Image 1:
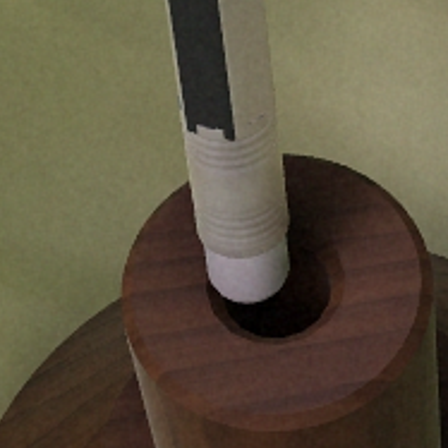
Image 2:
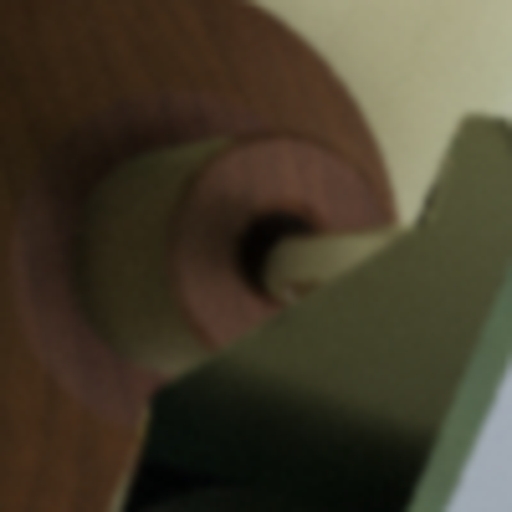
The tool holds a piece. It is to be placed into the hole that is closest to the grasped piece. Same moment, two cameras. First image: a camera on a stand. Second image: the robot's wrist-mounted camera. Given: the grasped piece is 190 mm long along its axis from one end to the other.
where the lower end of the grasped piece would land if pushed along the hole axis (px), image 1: [251, 287]
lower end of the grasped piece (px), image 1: [249, 277]
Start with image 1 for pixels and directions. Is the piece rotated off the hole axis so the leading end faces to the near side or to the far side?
near side
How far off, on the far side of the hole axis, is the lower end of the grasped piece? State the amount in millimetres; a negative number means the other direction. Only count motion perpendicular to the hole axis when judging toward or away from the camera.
-0.1
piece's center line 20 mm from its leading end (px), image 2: [318, 270]
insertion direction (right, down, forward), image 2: [-0.33, 0.19, 0.92]
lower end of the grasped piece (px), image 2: [293, 271]
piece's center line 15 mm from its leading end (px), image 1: [233, 150]
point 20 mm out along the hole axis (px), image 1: [256, 156]
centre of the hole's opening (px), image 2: [284, 252]
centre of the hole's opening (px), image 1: [275, 282]
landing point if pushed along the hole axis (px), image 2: [288, 271]
